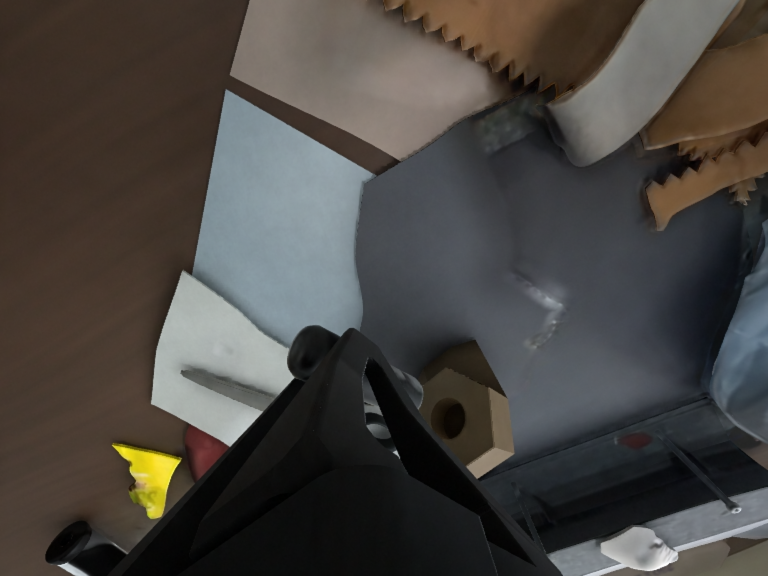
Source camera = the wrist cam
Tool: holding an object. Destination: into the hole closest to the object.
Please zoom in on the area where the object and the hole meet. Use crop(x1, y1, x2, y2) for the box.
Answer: crop(320, 340, 470, 490)
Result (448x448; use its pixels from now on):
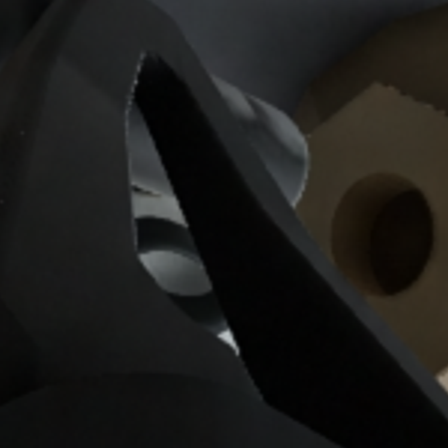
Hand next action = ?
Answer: Tilt the object's tail end 3° nearer to the camera, pivoting on its leading end. Move the object 0.22 cm toward the bottom of the picture and 0.18 cm nearer to the camera. Then push it straight in.
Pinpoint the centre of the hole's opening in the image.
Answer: [380, 232]
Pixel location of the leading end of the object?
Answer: [272, 174]
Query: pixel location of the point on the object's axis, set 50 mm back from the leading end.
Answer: [7, 57]
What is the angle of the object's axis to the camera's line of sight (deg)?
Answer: 39°
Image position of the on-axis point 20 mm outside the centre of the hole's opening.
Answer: [315, 208]
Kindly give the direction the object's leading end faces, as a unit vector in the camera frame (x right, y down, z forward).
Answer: [0.64, 0.47, 0.61]
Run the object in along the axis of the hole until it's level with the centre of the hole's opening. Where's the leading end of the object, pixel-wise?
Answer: [374, 215]
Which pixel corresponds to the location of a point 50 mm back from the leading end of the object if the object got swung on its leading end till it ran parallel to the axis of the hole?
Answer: [17, 72]
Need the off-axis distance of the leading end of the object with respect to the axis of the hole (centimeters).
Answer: 0.29 cm
